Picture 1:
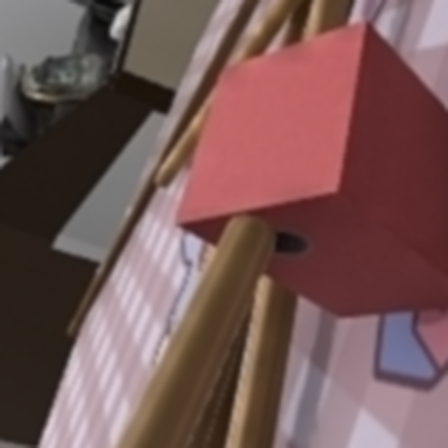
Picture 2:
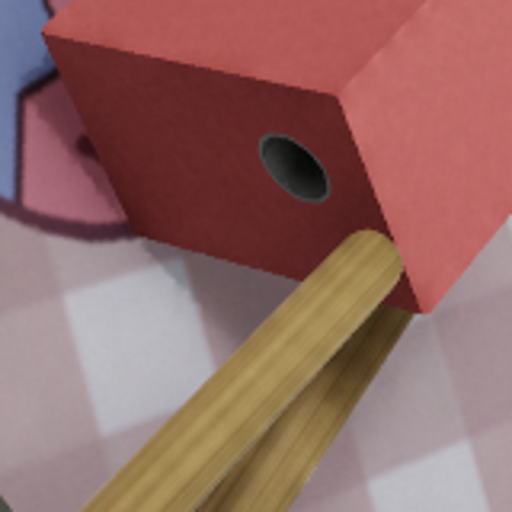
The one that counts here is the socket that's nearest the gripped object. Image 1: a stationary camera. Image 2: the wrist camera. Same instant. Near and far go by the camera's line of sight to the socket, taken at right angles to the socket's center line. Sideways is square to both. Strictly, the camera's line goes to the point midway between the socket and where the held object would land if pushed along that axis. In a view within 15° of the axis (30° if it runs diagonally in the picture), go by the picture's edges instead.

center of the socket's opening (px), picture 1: [281, 242]
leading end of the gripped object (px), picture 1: [256, 223]
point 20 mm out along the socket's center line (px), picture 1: [241, 435]
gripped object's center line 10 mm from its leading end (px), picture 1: [212, 318]
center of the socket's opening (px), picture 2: [294, 168]
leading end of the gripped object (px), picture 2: [380, 251]
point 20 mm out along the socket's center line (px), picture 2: [132, 341]
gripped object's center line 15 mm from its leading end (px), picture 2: [272, 366]
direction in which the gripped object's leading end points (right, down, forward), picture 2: [0.48, -0.43, 0.77]
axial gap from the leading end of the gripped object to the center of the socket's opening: 2.3 mm
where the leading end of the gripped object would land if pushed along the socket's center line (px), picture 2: [397, 232]
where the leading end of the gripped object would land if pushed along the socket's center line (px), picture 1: [261, 203]
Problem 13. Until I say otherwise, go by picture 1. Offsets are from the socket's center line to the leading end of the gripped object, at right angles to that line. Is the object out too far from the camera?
No
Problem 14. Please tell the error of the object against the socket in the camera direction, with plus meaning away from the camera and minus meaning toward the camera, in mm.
-9.5 mm
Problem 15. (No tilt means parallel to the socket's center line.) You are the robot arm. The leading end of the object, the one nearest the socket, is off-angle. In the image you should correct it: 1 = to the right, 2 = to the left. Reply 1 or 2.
2
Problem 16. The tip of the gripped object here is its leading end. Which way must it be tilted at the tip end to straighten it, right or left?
left
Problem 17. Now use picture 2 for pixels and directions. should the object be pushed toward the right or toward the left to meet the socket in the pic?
toward the left
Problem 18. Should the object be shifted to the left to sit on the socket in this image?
Yes
